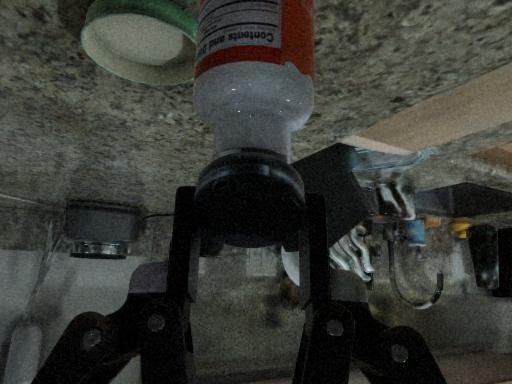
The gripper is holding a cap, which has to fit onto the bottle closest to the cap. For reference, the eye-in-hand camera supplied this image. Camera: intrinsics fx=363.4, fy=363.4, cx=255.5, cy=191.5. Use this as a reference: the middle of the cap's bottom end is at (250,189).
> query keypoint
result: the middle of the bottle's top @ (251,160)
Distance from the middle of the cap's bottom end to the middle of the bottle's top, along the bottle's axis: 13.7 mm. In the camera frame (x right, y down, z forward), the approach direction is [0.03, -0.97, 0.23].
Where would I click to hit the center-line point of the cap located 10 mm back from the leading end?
(249,211)
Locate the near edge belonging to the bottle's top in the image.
(251,147)
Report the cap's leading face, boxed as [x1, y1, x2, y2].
[196, 151, 303, 220]
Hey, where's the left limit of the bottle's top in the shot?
(211,159)
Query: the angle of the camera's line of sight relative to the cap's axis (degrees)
49.7
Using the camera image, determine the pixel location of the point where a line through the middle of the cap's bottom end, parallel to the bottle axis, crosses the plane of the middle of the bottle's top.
(251,155)
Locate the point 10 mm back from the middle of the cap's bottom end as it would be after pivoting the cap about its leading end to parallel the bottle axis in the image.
(249,216)
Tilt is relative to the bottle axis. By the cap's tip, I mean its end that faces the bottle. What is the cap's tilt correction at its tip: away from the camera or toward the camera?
The tip needs 27.0° toward the camera.
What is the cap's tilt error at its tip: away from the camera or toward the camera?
The tip is off by 27.0° away from the camera.
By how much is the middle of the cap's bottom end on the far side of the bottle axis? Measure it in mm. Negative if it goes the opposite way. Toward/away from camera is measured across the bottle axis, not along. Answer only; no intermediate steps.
-6.6
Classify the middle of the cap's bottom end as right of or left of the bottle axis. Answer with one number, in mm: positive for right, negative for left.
0.0
